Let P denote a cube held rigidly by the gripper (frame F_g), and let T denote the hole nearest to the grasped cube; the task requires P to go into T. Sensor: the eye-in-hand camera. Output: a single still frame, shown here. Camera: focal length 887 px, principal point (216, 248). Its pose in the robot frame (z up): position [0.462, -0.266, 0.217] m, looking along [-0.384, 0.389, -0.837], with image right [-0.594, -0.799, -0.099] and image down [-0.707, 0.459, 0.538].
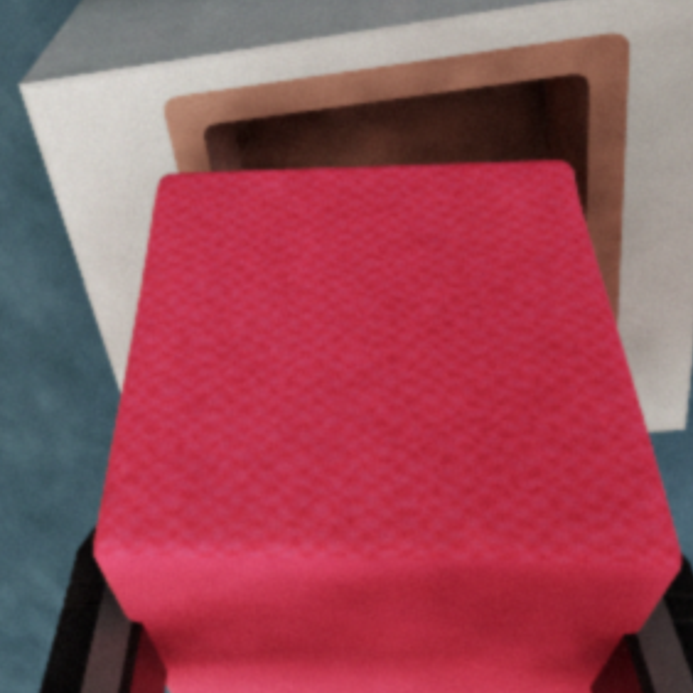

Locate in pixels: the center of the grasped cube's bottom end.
(357, 289)
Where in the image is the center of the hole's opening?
(404, 259)
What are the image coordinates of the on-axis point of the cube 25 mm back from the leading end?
(362, 397)
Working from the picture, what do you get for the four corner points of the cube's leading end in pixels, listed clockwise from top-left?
(158, 168), (570, 153), (514, 385), (206, 386)
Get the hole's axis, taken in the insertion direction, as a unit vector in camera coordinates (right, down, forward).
[0.10, -0.54, 0.84]
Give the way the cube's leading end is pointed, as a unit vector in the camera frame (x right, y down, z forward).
[0.07, -0.75, 0.66]
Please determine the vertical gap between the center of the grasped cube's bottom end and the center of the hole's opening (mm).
9
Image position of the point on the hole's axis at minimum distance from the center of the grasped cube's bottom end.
(408, 286)
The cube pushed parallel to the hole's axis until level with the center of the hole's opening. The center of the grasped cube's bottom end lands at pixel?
(356, 263)
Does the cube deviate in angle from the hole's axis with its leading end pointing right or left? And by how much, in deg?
1 deg right
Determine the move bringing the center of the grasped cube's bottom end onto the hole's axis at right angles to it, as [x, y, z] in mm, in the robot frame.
[-4.6, -8.8, 0.0]
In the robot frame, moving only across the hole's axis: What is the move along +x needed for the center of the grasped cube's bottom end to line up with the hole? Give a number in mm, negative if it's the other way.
-5
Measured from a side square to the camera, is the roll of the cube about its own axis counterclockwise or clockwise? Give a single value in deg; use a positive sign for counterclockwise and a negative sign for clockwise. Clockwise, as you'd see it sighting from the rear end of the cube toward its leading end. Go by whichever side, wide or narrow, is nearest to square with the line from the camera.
-2
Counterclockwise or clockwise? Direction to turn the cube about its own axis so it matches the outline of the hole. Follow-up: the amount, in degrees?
6 deg counterclockwise
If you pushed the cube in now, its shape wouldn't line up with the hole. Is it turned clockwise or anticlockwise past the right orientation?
It's turned clockwise past it.
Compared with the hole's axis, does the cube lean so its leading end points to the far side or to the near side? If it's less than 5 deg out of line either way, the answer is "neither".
near side
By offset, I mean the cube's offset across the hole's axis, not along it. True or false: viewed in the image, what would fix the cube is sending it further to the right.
True
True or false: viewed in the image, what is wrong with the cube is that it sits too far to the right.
False
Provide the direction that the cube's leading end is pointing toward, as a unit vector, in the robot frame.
[0.23, -0.14, -0.96]
